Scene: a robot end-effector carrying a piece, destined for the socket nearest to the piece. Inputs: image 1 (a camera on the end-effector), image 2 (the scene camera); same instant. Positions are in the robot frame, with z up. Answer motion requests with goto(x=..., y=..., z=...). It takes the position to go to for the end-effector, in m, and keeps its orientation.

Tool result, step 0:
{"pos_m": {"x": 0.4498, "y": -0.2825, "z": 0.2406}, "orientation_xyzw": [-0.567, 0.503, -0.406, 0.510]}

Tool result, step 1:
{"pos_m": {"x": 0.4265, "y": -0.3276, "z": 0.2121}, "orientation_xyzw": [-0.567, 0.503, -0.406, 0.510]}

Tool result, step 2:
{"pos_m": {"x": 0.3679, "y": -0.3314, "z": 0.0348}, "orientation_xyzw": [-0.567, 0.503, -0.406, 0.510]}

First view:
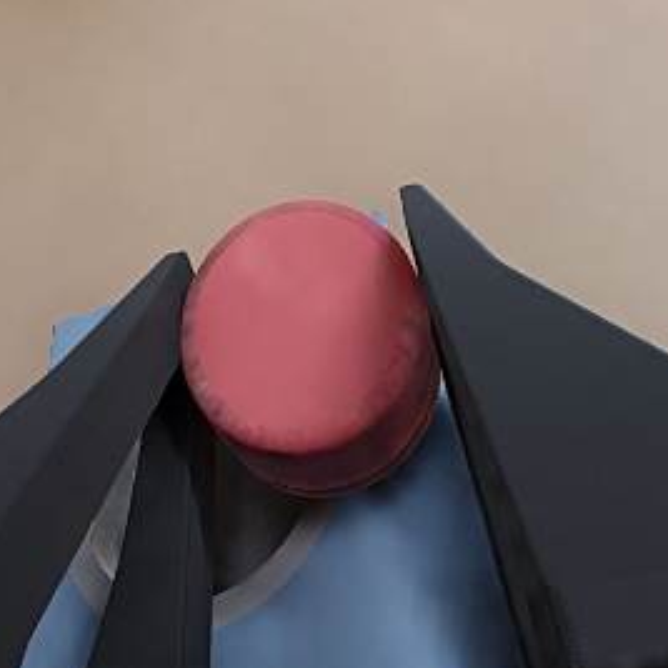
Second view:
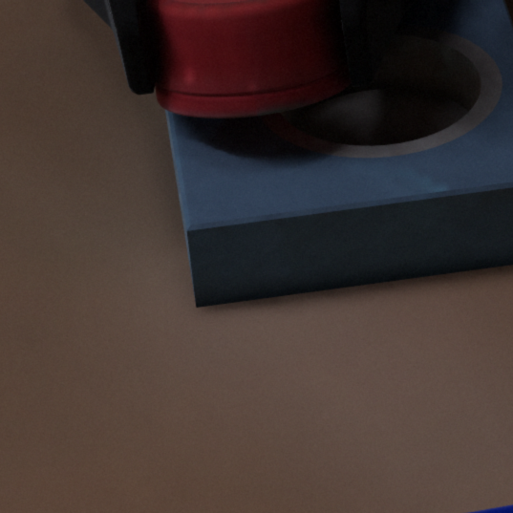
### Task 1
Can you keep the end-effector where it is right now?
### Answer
goto(x=0.3679, y=-0.3314, z=0.0348)
